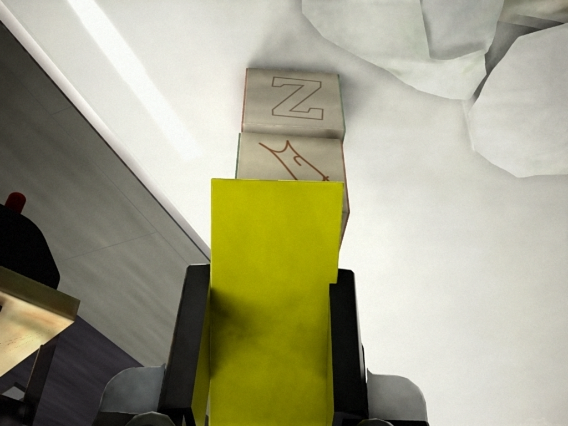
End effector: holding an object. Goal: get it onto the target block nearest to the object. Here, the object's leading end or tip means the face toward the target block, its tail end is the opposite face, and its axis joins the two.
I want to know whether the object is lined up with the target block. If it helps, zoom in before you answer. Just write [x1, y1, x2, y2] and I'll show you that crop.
[140, 96, 470, 426]
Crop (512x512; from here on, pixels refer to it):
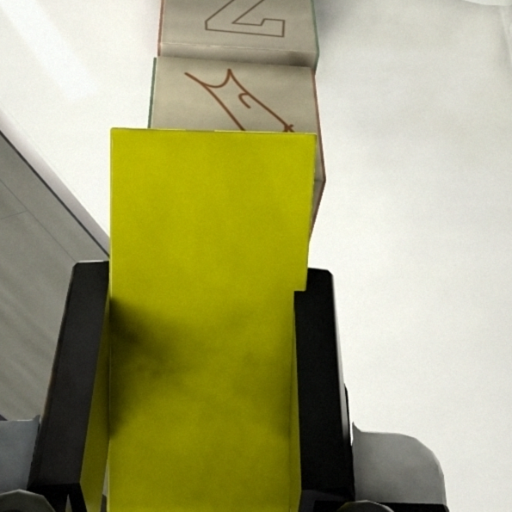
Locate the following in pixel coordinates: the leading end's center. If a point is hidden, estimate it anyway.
(208, 281)
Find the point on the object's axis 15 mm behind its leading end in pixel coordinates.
(206, 350)
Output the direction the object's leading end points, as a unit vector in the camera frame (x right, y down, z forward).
[0.01, -0.61, 0.79]
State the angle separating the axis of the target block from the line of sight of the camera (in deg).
51 degrees
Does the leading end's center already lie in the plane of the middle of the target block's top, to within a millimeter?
No
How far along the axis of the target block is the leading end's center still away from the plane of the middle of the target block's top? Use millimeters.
12.6 mm
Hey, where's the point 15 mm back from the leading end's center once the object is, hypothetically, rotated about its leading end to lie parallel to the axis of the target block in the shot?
(207, 360)
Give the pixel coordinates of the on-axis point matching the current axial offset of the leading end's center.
(227, 289)
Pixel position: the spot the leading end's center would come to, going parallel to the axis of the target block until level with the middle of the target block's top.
(209, 223)
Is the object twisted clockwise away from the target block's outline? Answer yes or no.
No
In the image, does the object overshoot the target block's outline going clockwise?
No.
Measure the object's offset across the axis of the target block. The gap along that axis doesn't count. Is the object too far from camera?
No
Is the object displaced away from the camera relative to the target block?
No
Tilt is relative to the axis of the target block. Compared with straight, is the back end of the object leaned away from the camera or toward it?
Toward the camera
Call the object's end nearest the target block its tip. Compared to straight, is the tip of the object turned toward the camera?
No
